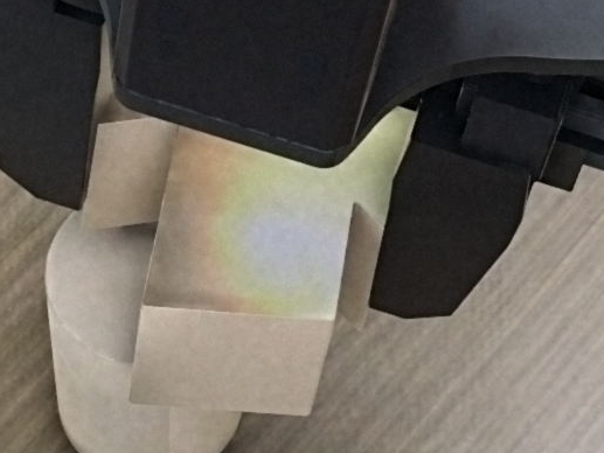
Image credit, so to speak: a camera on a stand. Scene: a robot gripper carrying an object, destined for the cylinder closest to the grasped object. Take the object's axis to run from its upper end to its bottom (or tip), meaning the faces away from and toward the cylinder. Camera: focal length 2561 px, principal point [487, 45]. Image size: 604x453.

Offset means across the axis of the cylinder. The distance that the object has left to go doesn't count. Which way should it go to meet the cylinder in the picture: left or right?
Left
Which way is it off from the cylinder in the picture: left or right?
Right
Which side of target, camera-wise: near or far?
Far.
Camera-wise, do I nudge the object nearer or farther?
nearer
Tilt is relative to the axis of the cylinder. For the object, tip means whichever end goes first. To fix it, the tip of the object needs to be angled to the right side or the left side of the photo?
It needs to be angled to the right side.
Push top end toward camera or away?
toward
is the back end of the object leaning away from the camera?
yes
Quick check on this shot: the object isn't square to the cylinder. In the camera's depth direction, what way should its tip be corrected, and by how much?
Away from the camera, 2°
